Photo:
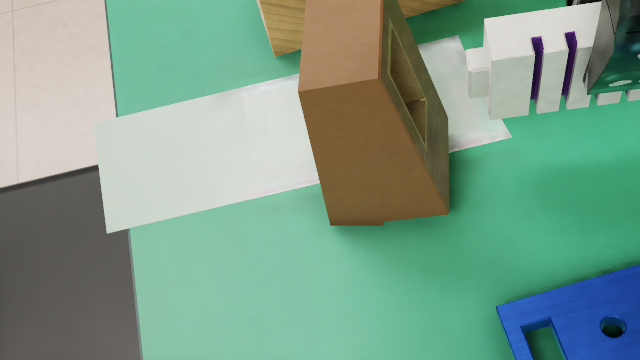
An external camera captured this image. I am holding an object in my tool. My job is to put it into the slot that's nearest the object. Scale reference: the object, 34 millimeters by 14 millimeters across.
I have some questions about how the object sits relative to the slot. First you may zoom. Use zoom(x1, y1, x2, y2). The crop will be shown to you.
zoom(340, 0, 640, 300)
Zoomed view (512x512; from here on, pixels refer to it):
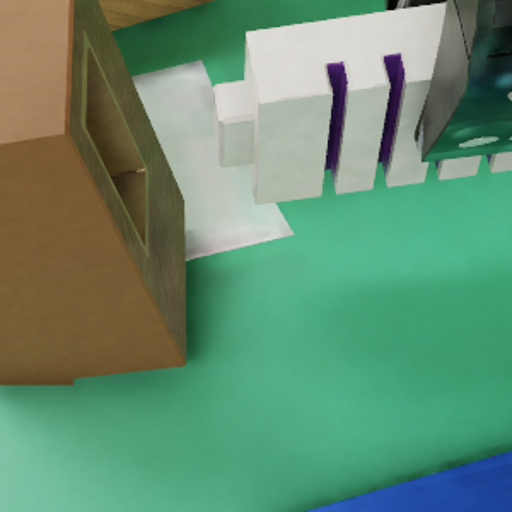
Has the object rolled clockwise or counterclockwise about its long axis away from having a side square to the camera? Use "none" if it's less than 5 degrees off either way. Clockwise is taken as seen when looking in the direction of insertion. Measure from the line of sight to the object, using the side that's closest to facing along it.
Clockwise
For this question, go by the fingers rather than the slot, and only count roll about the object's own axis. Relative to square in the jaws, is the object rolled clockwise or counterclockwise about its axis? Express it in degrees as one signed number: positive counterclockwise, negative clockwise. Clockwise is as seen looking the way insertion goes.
8.0
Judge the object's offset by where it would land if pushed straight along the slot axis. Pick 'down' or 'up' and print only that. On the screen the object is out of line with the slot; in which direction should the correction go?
down
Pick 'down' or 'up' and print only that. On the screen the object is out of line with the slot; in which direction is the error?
up
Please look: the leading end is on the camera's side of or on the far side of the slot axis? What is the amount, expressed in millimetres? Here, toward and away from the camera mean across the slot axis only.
Far side, 11.3 mm
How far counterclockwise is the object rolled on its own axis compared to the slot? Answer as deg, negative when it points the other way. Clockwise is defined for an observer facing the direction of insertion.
5.3
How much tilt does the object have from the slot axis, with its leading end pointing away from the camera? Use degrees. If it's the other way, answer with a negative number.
-13.4
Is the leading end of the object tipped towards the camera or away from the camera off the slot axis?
Towards
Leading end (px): (216, 127)
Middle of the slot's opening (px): (117, 149)
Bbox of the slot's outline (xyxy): [85, 44, 145, 247]
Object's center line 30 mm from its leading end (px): (393, 102)
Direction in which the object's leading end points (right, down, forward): [-0.99, 0.13, 0.10]
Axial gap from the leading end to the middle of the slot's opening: 15.1 mm
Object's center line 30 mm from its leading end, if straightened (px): (396, 98)
